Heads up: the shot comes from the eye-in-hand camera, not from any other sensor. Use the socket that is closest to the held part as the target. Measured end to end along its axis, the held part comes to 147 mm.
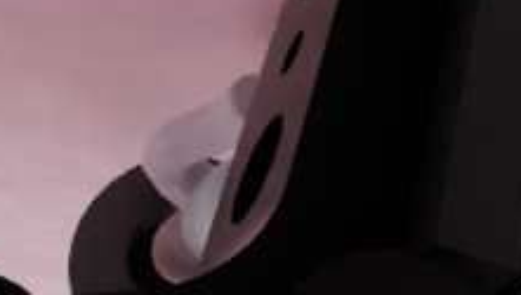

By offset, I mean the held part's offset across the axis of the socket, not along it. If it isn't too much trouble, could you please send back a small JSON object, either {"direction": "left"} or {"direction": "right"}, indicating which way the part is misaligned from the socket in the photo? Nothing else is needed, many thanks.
{"direction": "right"}
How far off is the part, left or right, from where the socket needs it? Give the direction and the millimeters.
1.0 mm right
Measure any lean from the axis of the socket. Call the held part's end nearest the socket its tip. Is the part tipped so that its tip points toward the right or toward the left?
Its tip points toward the left.
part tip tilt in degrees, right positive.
-12
